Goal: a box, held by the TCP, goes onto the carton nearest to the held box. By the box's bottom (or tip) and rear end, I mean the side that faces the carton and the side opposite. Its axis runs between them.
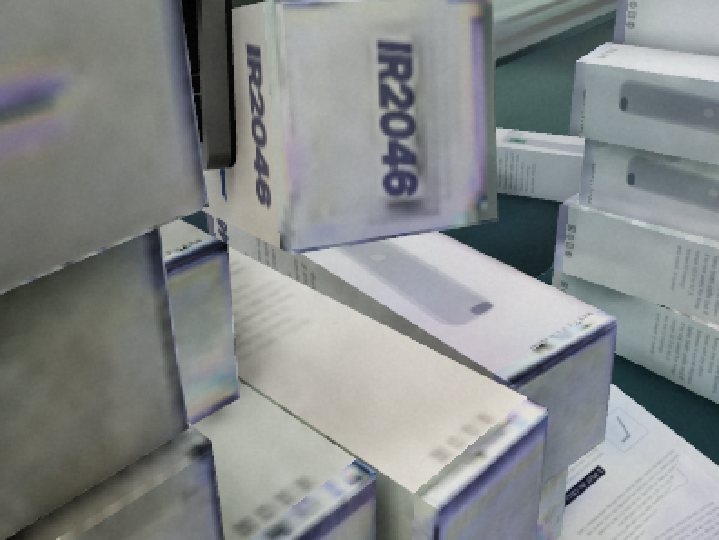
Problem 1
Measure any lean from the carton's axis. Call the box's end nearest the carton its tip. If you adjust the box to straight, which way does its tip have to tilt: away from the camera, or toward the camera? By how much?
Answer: Away from the camera, 15 degrees

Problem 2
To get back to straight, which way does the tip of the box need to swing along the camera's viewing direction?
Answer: Away from the camera

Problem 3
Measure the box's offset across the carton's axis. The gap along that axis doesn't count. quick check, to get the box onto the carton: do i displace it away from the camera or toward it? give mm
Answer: toward the camera, 2.5 mm
